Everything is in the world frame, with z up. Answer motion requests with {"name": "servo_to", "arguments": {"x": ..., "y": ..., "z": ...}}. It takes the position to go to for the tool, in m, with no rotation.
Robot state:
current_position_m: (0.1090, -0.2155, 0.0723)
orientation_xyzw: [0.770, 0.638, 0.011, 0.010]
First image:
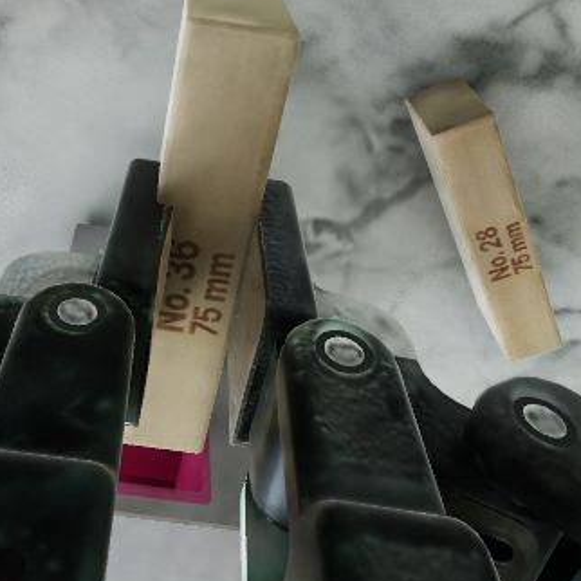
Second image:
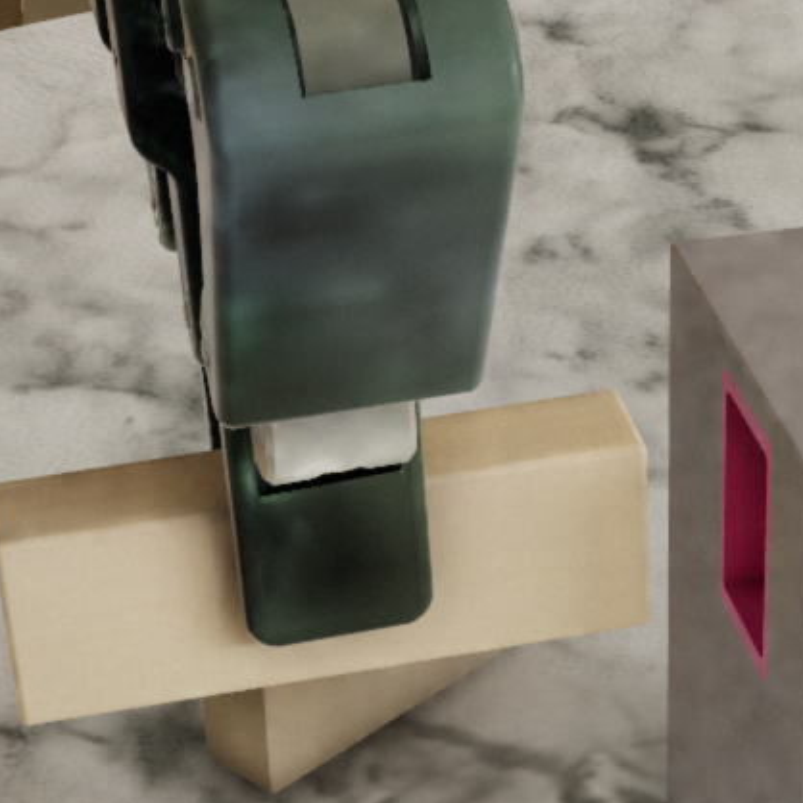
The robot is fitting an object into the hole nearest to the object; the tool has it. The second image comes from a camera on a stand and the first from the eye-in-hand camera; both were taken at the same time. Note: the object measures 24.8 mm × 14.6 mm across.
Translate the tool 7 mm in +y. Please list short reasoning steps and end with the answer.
Now at (0.1090, -0.2155, 0.0723)
Move by (0.0000, 0.0070, 0.0000)
x: 0.1090 + 0.0000 = 0.1090
y: -0.2155 + 0.0070 = -0.2085
z: 0.0723 + 0.0000 = 0.0723
Final answer: {"name": "servo_to", "arguments": {"x": 0.1090, "y": -0.2085, "z": 0.0723}}
